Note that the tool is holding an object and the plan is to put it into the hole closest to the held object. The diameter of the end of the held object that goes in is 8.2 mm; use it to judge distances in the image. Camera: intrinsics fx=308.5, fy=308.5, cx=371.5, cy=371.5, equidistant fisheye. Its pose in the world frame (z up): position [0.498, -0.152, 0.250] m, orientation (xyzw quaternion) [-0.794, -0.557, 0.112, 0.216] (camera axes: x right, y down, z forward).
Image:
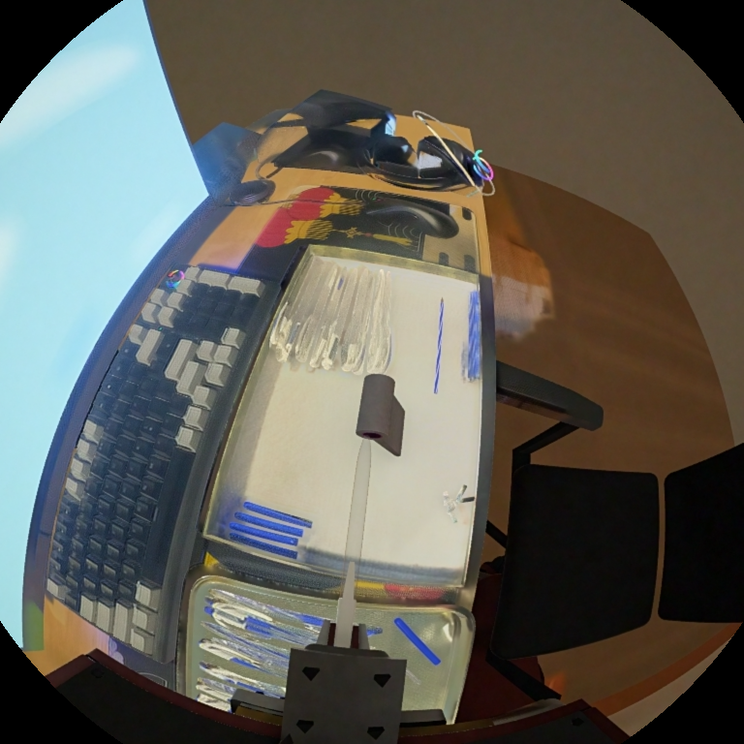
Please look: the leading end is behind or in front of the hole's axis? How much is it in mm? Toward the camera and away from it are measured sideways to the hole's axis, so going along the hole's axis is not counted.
Can't tell exactly from this view: somewhere between 8.0 mm in front and 2.0 mm behind. I'd look again from closer, or from another side.

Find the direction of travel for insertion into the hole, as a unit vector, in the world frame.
[-0.88, 0.47, 0.00]

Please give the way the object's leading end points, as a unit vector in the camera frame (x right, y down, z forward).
[0.10, -0.77, 0.63]

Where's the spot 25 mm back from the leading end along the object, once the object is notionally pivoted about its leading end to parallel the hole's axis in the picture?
(361, 474)

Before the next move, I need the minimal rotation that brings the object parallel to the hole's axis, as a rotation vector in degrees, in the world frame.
[5, 9, -1]

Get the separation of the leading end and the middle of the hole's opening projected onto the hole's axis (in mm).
2.5 mm

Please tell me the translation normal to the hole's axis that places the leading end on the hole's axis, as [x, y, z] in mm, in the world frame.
[1.6, 3.0, -4.5]

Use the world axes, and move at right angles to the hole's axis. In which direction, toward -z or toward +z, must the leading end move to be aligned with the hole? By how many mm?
Unclear from this view: somewhere between 12.0 mm -z and 1.0 mm -z. I'd look again from closer, or from another side.

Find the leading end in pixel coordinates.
(366, 436)

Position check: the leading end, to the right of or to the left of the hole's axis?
left

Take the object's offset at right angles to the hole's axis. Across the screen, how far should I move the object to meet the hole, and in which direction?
3.3 mm to the right

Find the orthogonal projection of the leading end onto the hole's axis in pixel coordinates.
(371, 439)

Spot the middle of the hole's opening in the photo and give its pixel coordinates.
(372, 435)

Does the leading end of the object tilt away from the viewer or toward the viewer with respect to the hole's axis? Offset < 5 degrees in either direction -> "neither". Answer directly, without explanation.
away

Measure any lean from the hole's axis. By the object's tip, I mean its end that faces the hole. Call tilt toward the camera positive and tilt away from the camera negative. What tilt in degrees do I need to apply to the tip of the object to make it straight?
+10.6°

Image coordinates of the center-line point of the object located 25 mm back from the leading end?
(362, 473)

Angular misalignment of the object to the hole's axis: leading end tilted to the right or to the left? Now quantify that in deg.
left, 1.4 degrees

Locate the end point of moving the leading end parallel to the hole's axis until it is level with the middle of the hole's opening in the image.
(367, 432)
